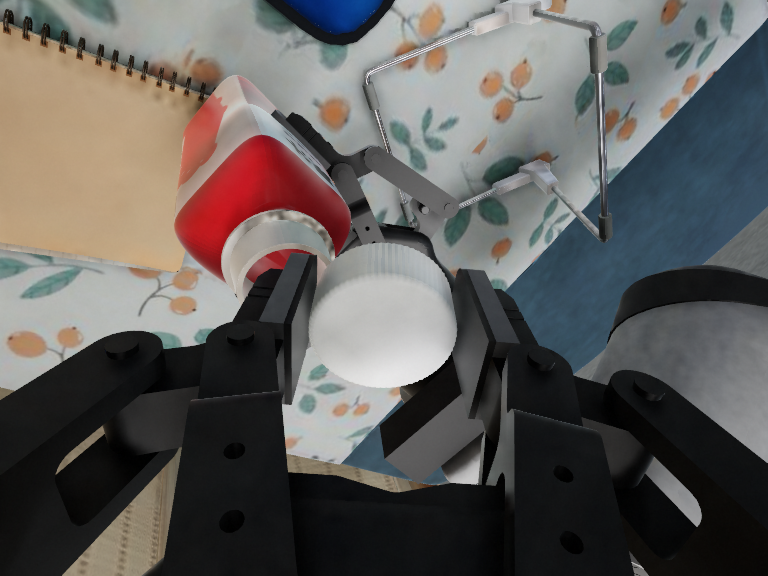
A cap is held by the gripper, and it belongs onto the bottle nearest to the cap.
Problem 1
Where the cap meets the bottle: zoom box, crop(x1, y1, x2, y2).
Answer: crop(160, 120, 580, 540)
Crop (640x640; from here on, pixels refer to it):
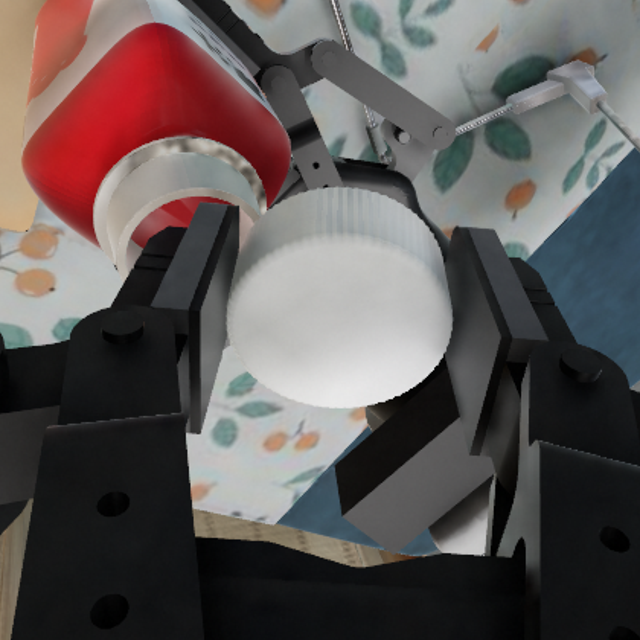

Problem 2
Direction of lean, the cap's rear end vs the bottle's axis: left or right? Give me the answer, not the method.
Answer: left

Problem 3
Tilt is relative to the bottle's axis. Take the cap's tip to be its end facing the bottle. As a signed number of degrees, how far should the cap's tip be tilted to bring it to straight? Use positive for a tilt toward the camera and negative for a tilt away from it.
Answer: +7°

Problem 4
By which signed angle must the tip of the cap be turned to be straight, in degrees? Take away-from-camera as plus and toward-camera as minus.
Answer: -7°

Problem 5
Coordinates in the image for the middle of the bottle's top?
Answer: (195, 255)

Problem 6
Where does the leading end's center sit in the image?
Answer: (340, 277)

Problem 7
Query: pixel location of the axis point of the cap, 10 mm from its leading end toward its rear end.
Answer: (339, 309)

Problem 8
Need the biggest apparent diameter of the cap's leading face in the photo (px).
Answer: 207

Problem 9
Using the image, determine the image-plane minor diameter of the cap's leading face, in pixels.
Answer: 167

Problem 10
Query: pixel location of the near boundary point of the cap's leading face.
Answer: (312, 188)

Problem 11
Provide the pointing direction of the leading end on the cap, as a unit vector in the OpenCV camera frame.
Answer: [0.01, -0.57, 0.82]

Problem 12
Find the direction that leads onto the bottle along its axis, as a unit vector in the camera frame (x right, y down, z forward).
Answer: [-0.34, -0.55, 0.76]

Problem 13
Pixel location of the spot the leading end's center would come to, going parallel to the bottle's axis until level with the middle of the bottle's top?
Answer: (303, 215)
